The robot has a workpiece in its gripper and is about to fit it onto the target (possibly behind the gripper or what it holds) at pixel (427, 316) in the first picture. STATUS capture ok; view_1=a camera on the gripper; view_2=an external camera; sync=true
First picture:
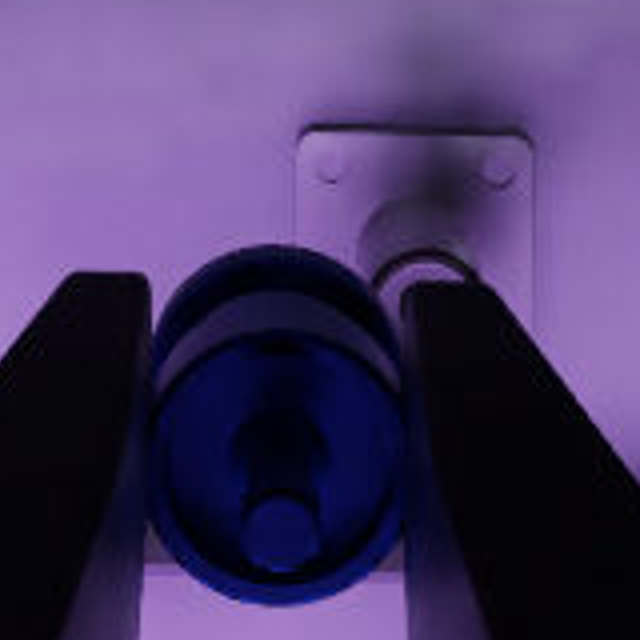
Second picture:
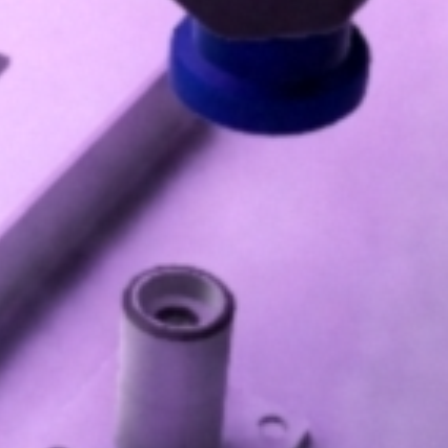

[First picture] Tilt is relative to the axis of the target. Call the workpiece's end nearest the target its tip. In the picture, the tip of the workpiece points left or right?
left

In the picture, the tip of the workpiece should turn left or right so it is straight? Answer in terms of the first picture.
right

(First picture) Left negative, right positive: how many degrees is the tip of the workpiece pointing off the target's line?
-2°

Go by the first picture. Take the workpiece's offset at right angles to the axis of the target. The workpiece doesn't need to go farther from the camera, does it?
Yes, it does.

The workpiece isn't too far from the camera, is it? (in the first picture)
No, it isn't.

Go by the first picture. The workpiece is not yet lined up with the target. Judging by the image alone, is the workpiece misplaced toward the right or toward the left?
Toward the left

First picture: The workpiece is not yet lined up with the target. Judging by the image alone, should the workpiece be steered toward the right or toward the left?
Toward the right

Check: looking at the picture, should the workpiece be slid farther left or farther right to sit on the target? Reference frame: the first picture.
Farther right
